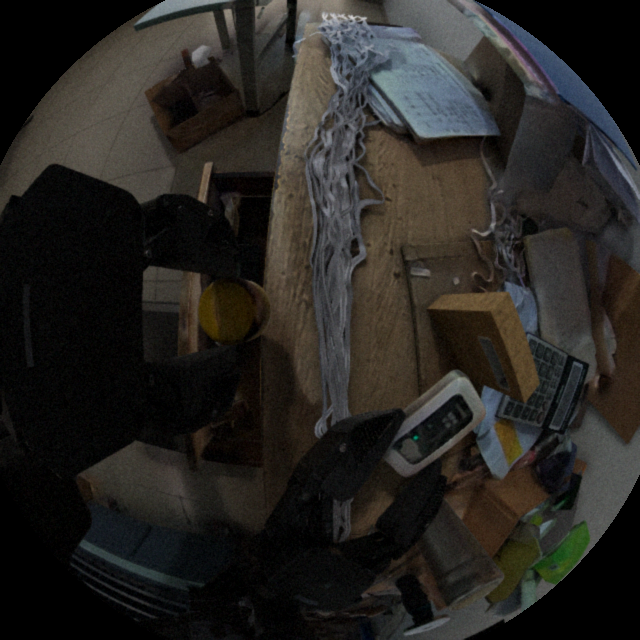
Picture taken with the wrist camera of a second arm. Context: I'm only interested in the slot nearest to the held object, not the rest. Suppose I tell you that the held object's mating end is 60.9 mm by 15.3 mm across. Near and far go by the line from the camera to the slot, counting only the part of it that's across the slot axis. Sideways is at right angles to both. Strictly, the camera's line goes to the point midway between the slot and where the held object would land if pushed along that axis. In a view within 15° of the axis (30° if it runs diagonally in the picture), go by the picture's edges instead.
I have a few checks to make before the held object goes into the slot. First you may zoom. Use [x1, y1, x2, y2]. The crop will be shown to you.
[370, 290, 560, 480]
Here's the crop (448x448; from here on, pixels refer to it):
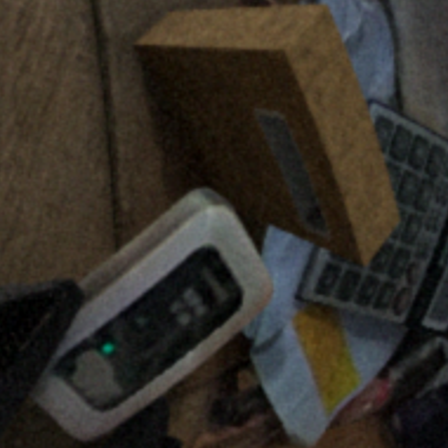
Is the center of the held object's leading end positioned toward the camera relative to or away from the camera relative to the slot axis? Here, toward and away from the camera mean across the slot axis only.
toward
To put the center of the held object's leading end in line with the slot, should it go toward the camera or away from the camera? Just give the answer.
away
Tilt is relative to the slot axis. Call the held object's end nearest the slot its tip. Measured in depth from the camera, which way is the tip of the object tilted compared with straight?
Toward the camera
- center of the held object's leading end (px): (246,237)
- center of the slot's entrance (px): (296,176)
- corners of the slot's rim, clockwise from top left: (255,113), (284,119), (329,235), (303,224)
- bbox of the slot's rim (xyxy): [255, 113, 329, 235]
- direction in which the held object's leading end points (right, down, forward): [0.77, -0.63, -0.10]
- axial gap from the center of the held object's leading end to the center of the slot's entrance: 34.6 mm
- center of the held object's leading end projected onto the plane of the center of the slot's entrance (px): (302,175)
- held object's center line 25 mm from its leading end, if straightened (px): (199,283)
